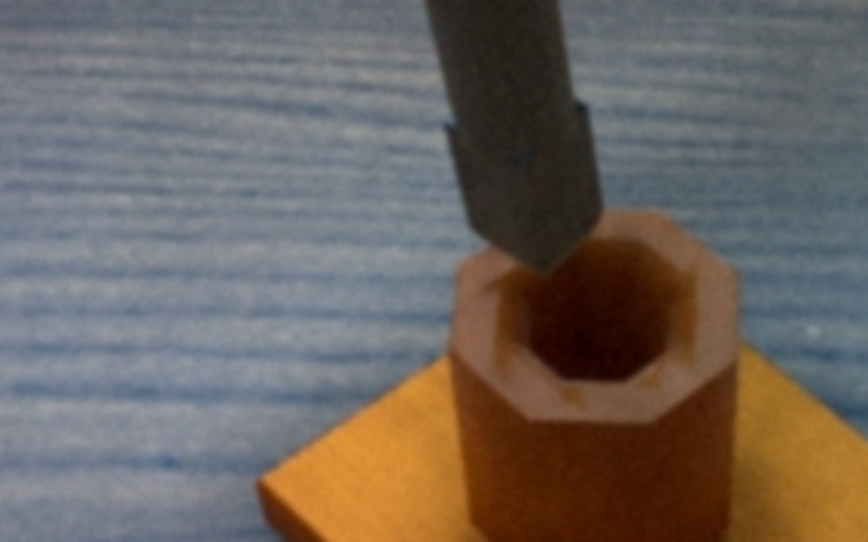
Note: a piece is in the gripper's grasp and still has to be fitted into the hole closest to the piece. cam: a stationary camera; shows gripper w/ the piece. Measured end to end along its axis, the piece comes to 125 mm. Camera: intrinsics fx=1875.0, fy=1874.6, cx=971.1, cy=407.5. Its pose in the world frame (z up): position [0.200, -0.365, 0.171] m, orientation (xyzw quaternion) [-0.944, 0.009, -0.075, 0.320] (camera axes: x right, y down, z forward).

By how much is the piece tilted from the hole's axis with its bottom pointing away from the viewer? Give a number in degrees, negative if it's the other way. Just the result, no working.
4

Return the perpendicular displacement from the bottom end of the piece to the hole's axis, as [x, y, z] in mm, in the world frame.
[4.0, 6.0, 0.0]

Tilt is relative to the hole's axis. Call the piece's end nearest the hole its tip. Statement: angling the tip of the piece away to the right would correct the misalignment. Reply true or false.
false

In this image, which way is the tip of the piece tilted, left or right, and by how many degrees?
Right, 4 degrees

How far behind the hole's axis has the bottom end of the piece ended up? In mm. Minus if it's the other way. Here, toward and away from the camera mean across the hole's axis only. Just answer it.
-5.6

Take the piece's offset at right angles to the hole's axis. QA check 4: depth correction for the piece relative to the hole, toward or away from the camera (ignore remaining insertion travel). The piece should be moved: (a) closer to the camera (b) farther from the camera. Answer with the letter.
b

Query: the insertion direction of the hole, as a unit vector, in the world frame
[0.00, 0.00, -1.00]

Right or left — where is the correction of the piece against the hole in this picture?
Right

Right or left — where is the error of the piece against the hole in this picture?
Left

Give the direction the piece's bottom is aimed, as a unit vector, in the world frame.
[0.07, 0.08, -0.99]

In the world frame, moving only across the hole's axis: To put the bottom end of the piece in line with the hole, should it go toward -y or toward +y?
+y

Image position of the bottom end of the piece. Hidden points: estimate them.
(541, 240)

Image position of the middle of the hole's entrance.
(597, 309)

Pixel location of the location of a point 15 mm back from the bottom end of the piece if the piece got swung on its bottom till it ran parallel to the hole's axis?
(532, 109)

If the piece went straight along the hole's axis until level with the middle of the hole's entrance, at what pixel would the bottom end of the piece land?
(549, 358)
